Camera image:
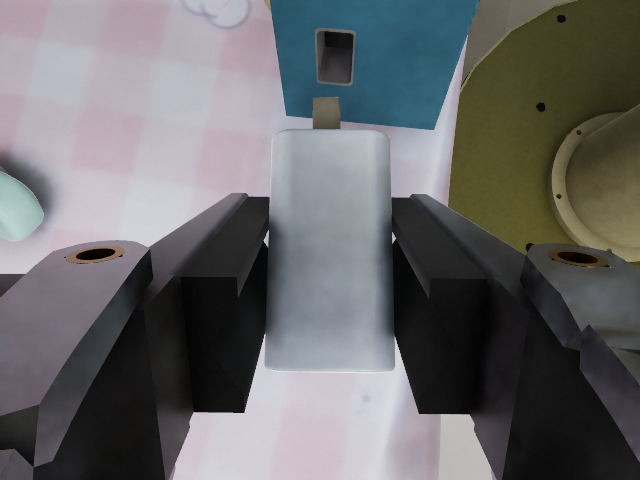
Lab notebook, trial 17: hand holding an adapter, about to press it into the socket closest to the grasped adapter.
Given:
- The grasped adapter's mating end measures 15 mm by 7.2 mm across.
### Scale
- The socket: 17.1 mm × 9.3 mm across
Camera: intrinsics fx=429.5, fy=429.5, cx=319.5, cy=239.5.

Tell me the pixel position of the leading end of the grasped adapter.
(327, 109)

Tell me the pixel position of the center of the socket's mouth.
(334, 59)

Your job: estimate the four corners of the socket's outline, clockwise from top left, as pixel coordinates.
(316, 30), (353, 33), (350, 84), (318, 81)

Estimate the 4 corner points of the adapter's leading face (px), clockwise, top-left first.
(312, 96), (340, 95), (340, 122), (316, 122)

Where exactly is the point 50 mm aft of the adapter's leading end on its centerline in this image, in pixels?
(325, 299)

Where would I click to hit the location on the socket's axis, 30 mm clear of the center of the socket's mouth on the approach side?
(319, 153)

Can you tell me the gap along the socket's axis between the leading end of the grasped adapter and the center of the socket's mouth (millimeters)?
12 mm

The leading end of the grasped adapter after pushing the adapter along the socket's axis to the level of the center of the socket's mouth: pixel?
(333, 74)

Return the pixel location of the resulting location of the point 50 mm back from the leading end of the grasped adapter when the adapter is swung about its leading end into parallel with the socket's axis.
(297, 289)

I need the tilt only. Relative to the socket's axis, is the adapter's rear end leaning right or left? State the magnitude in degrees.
Right, 8°

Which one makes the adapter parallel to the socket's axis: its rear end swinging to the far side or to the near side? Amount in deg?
Near side, 12°

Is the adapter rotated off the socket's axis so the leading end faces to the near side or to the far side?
Near side

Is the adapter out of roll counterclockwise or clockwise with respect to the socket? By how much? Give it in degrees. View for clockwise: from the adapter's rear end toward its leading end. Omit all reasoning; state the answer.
Counterclockwise, 1°

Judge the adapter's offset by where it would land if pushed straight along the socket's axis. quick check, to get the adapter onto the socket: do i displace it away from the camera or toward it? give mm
toward the camera, 6 mm

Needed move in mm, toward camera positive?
6 mm
